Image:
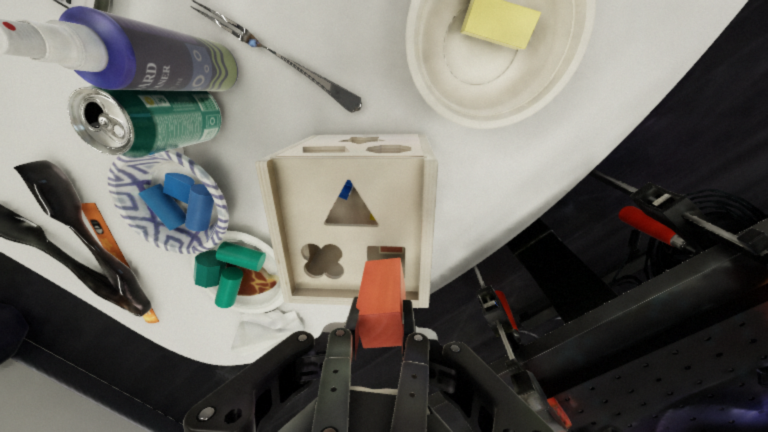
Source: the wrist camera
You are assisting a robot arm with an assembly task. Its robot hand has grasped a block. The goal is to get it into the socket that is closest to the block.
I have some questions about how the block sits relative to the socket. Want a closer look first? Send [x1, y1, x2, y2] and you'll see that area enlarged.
[320, 210, 470, 360]
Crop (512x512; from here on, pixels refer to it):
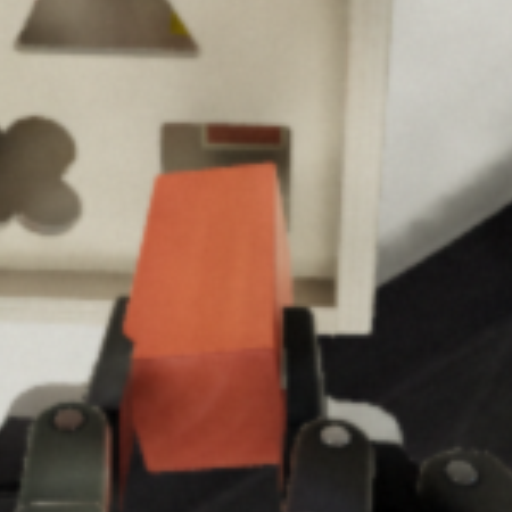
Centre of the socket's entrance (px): (226, 180)
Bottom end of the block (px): (224, 216)
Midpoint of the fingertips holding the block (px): (214, 345)
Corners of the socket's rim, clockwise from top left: (159, 122), (291, 126), (289, 235), (164, 231)
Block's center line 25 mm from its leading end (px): (219, 286)
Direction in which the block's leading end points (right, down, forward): [0.05, -0.41, 0.91]
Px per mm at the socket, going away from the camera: 3.1
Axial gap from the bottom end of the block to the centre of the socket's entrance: 26.7 mm
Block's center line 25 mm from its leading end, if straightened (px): (216, 286)
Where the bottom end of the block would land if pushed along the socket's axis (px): (231, 156)
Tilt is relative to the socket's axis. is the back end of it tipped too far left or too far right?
right
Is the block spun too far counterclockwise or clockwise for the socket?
Counterclockwise
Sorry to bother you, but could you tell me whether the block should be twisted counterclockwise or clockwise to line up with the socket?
Clockwise
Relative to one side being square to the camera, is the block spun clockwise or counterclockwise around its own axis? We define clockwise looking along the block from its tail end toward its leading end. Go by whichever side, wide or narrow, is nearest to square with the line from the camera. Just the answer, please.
Counterclockwise
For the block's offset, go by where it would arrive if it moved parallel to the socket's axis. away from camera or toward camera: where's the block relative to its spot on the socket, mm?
toward camera, 7.6 mm
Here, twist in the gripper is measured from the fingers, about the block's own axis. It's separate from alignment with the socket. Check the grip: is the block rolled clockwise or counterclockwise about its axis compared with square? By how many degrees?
11° counterclockwise
